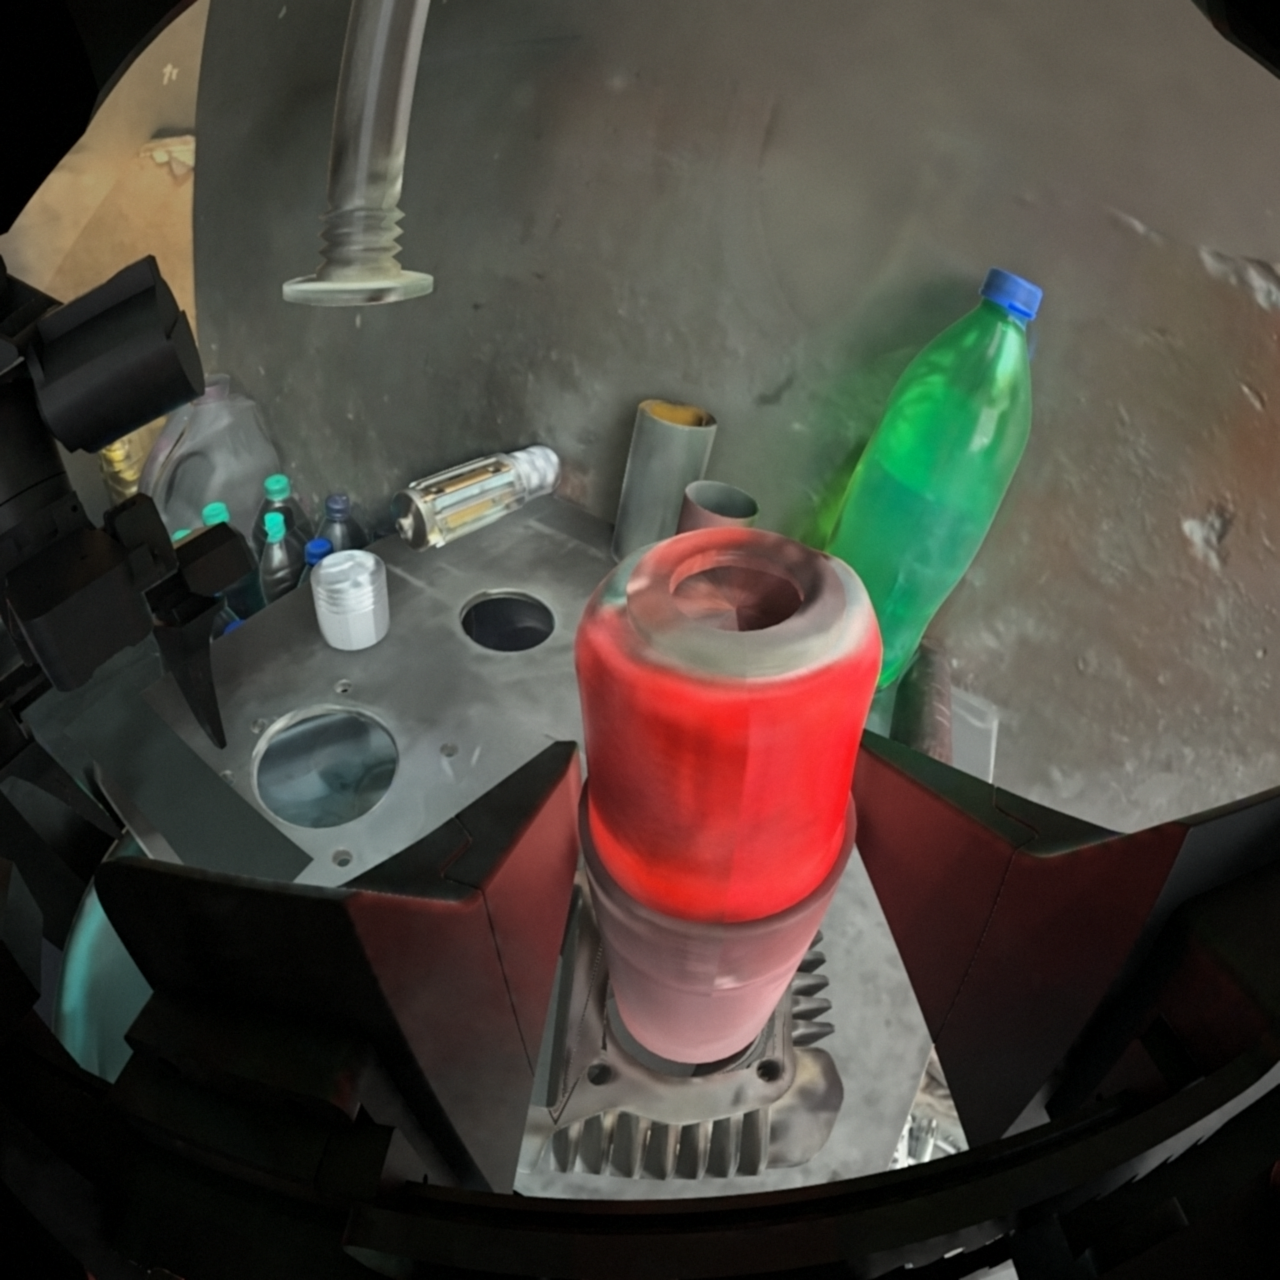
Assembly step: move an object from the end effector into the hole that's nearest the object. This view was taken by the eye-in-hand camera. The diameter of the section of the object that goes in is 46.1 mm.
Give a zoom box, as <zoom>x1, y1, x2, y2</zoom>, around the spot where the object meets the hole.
<zoom>470, 500, 1150, 1180</zoom>
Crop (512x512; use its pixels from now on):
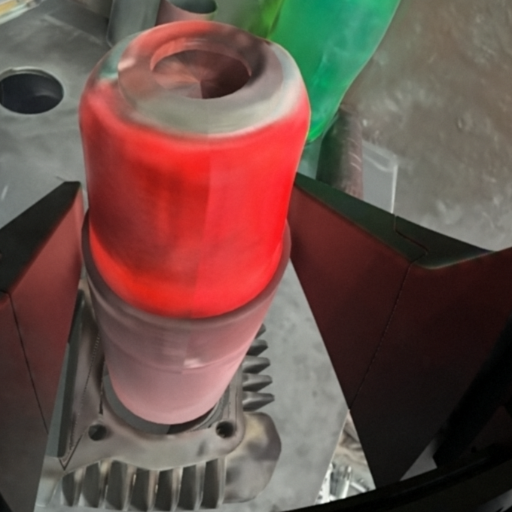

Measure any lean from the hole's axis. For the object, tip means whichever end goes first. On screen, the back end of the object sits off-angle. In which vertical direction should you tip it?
Down

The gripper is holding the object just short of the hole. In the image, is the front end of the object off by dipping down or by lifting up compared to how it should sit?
down

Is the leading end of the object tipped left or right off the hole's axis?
Right

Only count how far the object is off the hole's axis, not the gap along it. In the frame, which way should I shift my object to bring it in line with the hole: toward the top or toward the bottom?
bottom

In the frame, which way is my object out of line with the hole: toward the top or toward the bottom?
top
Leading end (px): (169, 368)
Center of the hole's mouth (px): (163, 378)
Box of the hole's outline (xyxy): [103, 326, 218, 433]
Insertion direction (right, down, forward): [-0.19, 0.74, 0.65]
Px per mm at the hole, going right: 2.4
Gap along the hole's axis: 8.1 mm
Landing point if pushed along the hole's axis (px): (164, 373)
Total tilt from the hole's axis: 13°
